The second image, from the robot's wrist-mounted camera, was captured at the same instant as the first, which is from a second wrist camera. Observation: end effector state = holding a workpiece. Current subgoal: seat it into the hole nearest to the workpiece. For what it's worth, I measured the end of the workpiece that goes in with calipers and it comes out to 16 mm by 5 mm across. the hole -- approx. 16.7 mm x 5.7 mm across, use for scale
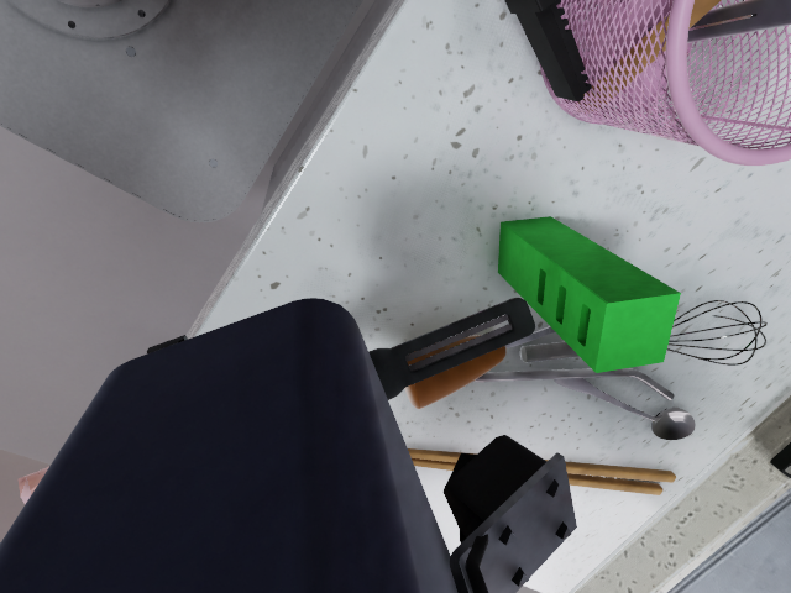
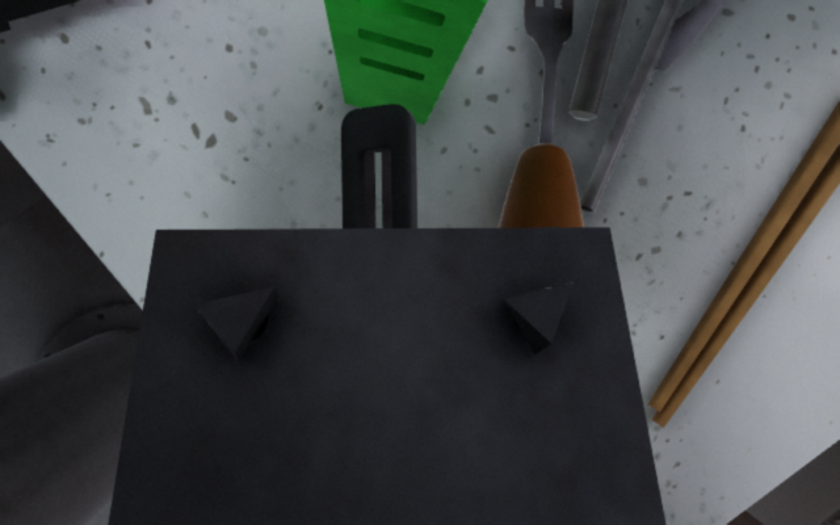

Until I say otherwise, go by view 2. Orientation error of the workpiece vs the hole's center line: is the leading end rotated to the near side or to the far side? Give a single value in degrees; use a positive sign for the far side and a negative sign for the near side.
4
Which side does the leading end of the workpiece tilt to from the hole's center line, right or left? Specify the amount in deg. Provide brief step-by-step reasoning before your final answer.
Leading end at (378, 108)
20 mm back along its center line: (379, 202)
If it were straight, that would be at (356, 200)
The difference has a component of 23.0 px right
At about 4.72 px/mm, that's 23.0 / 4.72 = 4.9 mm
Its tail end leans asin(4.9 / 20) = 14° that way, so its leading end points left
=> 14° left
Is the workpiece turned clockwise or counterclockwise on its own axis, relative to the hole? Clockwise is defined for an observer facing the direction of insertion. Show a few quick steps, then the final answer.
Across its leading end, its midline runs from (348, 112) to (408, 104)
Matched to the hole, that would run from (344, 107) to (411, 108)
So it's rolled about 26° counterclockwise
=> Counterclockwise
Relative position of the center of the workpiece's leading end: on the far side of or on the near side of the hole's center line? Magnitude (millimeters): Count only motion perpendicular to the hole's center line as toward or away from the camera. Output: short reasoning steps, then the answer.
View 2: leading end at (378, 108), hole at (395, 43)
View 1: leading end at (529, 313), hole at (560, 304)
Let g be the gap along the axis, d the offset away from view 2's camera, and s the offset to the right in view 2
s ≈ -0.4 mm
In view 2 it looks 13.2 mm out along the axis: 0.94 g + 0.34 d = 13.2
In view 1 it looks 1.6 mm across the axis (down is positive): -0.54 d + 0.84 s = 1.6
Solving: g = 15.3 mm, d = -3.6 mm
=> 3.6 mm to the near side
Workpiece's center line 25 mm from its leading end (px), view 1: (472, 336)
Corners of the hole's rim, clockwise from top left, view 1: (559, 283), (566, 289), (562, 325), (555, 319)
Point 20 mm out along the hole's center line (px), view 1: (515, 311)
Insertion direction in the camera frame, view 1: [0.98, -0.13, 0.14]
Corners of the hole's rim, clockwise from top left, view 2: (357, 27), (433, 49), (430, 58), (358, 37)
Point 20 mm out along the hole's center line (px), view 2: (374, 133)
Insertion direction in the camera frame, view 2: [0.24, -0.97, -0.04]
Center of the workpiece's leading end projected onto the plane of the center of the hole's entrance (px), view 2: (395, 36)
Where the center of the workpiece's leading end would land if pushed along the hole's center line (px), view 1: (565, 308)
